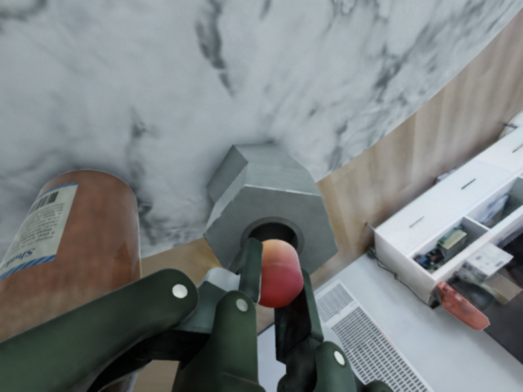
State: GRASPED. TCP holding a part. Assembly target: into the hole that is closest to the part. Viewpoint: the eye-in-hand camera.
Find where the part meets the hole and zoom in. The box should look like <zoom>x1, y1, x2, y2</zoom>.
<zoom>220, 200, 340, 320</zoom>
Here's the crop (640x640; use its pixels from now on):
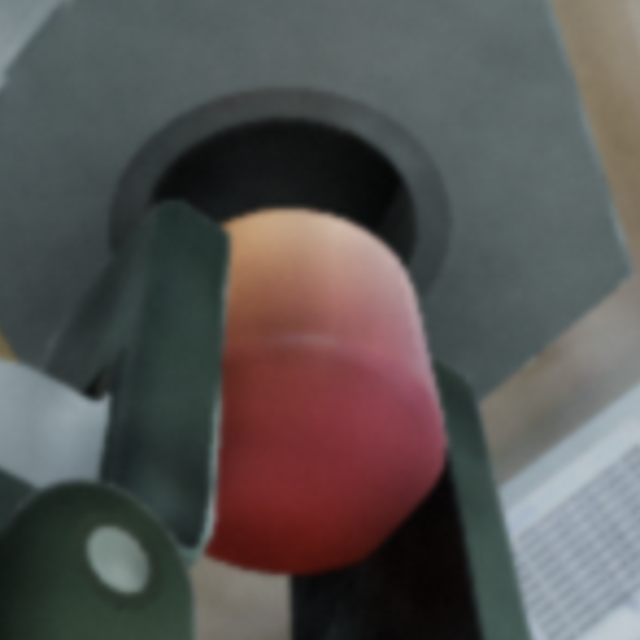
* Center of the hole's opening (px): (279, 234)
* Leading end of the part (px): (284, 321)
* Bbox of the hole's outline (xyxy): [142, 118, 417, 338]
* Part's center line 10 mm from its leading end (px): (289, 391)
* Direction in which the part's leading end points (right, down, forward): [0.01, -0.35, 0.93]
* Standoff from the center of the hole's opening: 12.3 mm
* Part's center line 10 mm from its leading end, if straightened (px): (289, 399)
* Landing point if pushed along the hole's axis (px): (279, 239)
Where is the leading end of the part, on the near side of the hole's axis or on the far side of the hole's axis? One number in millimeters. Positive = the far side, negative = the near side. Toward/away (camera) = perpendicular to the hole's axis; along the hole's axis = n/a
0.7
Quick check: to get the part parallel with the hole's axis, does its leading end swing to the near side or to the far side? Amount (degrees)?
5° to the near side
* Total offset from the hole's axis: 0.7 mm
